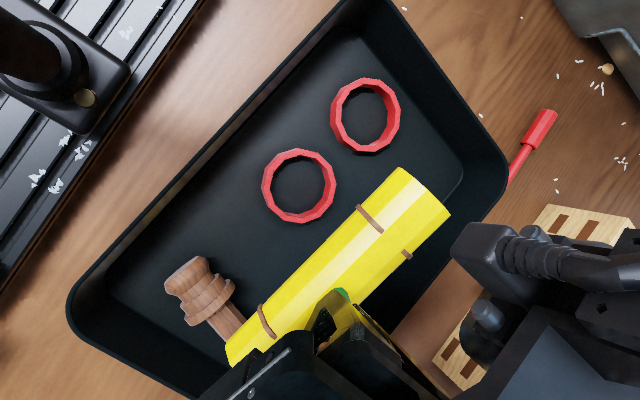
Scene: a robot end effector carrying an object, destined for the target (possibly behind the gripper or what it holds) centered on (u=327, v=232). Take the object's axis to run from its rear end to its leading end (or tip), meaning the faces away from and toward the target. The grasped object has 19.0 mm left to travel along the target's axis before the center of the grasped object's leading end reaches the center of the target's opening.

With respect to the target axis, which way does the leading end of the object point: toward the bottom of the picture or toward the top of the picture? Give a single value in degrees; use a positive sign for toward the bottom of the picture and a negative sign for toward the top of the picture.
-4
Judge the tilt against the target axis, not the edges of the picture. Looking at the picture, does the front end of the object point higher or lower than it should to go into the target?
higher
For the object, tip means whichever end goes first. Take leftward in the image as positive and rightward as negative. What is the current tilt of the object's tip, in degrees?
-13°
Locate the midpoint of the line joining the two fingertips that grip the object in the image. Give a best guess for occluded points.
(334, 305)
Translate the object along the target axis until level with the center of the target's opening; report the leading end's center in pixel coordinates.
(323, 268)
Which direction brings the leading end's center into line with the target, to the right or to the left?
Right
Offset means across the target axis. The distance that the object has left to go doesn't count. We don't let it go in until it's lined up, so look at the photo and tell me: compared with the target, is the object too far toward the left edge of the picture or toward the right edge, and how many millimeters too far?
Toward the left edge, 2.9 mm
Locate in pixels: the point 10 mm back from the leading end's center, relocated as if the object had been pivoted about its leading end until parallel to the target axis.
(339, 285)
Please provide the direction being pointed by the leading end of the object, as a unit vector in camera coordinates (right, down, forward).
[-0.09, -0.24, 0.97]
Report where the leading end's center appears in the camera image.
(333, 279)
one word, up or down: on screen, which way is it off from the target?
down
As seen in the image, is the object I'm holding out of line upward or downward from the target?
downward
